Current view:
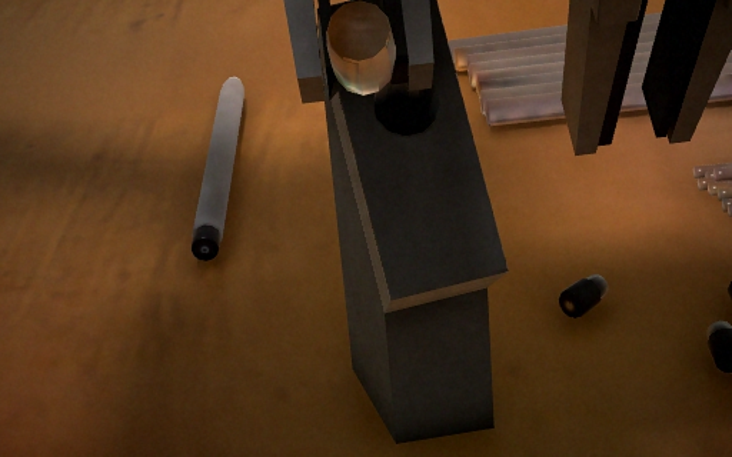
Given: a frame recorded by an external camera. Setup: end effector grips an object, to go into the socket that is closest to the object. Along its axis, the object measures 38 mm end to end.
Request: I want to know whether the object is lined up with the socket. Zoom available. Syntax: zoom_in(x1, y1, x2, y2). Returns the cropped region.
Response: zoom_in(200, 0, 480, 280)
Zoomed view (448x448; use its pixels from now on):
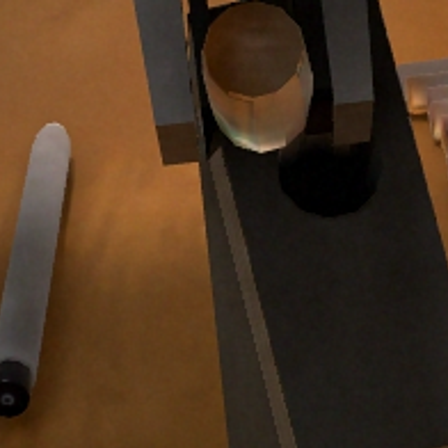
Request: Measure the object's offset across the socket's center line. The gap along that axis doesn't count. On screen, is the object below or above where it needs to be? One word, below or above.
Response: above
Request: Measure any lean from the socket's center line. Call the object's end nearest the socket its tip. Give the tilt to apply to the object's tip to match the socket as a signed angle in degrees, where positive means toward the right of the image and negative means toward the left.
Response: -2°
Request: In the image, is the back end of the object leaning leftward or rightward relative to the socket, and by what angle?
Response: Leftward, 2°
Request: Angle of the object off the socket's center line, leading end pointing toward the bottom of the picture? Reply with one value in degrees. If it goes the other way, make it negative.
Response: -7
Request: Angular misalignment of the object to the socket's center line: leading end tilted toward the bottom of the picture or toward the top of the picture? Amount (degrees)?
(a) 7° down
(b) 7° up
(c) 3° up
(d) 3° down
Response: b
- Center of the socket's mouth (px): (329, 164)
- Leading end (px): (262, 105)
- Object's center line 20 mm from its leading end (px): (258, 78)
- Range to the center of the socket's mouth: 25.5 cm
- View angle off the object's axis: 8°
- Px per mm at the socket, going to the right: 8.4
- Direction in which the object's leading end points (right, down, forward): [0.02, 0.01, 1.00]
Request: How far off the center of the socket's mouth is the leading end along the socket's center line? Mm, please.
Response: Hard to tell when looking along the axis: about 13 to 40 mm. A look from the side would settle it.
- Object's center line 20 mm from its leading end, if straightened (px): (265, 55)
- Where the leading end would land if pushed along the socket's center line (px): (258, 152)
